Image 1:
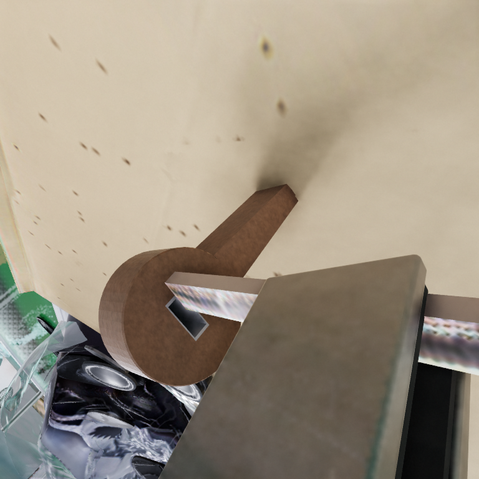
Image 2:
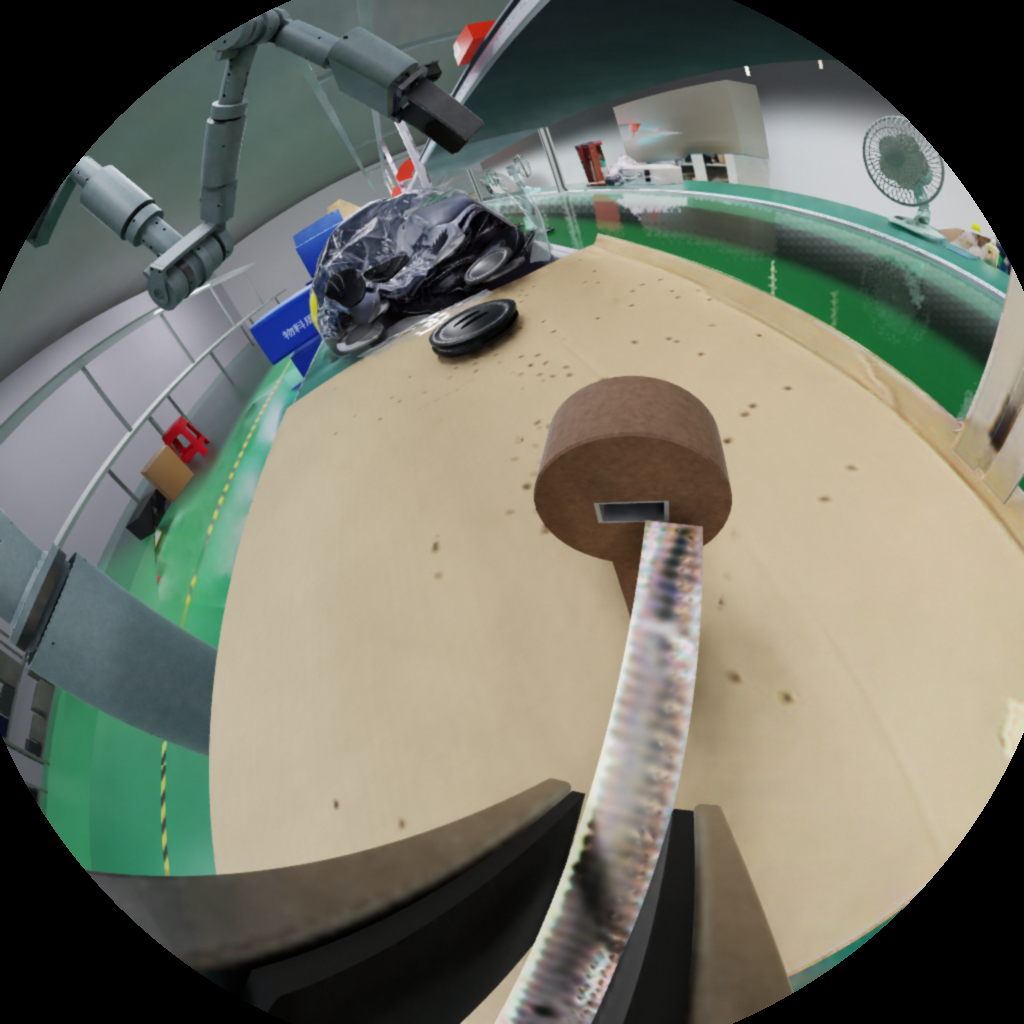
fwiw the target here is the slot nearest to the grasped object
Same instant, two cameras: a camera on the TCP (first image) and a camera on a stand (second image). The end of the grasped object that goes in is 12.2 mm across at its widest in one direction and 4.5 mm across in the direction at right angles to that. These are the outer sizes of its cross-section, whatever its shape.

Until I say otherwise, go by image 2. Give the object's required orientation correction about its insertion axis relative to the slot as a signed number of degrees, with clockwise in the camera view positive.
2°
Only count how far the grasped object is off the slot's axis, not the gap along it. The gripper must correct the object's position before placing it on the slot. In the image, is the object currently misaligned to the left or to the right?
To the right
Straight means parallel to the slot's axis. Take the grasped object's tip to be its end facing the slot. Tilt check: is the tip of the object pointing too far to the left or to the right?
right
